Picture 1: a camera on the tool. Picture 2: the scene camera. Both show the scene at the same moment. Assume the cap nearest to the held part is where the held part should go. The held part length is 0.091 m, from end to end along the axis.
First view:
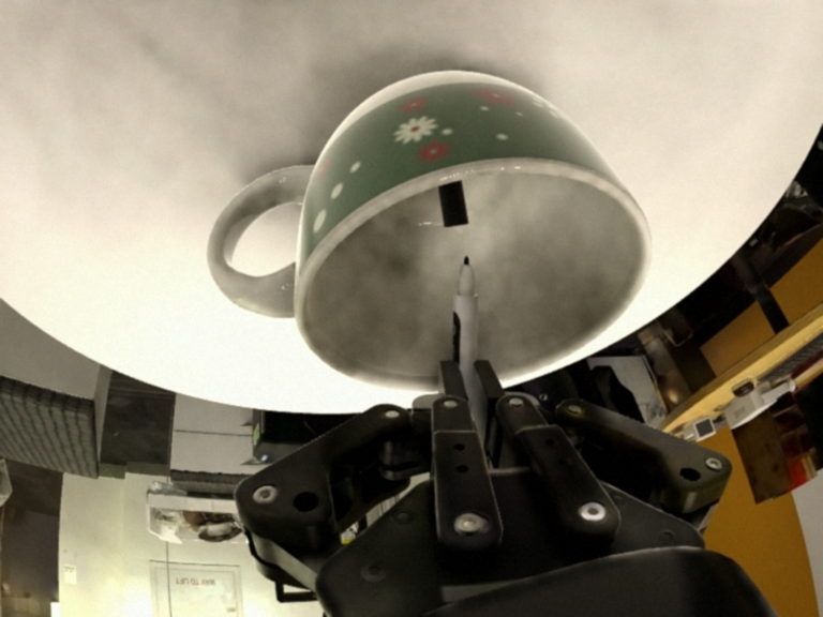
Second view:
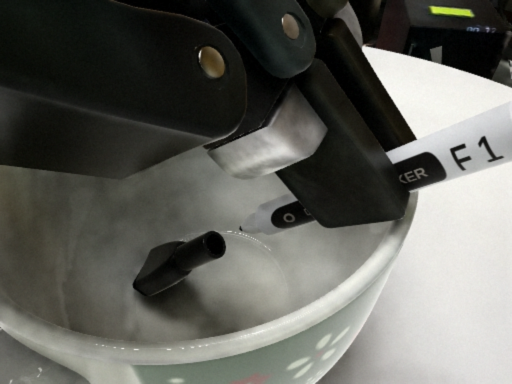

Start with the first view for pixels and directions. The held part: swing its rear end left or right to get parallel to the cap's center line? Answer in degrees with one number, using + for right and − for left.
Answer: 9
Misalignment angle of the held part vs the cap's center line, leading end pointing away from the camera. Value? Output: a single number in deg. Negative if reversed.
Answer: 4
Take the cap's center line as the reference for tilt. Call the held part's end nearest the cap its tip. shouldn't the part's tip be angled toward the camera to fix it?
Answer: yes
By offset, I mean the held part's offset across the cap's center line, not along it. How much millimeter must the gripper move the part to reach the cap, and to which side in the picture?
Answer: 2.2 mm to the left
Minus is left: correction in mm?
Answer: -2.2 mm
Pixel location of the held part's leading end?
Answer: [466, 255]
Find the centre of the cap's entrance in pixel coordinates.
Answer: [456, 225]
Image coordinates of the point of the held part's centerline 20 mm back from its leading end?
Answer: [465, 304]
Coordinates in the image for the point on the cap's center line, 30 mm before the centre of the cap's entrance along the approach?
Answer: [467, 299]
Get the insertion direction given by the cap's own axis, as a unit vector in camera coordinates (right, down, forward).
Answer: [-0.16, -0.97, -0.17]
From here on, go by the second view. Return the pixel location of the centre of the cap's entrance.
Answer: [215, 244]
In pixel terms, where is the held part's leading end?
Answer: [239, 229]
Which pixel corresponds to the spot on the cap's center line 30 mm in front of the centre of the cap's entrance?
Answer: [275, 216]
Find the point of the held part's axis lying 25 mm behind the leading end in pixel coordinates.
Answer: [287, 212]
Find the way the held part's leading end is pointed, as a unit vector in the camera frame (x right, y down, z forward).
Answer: [-0.58, 0.27, 0.76]
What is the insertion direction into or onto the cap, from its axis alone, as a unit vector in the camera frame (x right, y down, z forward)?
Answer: [-0.68, 0.36, 0.64]
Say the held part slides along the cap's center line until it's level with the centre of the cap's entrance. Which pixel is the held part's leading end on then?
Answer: [217, 239]
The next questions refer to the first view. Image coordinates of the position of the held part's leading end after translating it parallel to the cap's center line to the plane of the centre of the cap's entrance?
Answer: [461, 225]
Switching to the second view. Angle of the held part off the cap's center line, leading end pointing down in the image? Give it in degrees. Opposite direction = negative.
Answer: -3
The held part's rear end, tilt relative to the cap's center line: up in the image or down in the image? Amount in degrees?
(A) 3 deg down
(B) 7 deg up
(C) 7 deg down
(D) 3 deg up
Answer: A
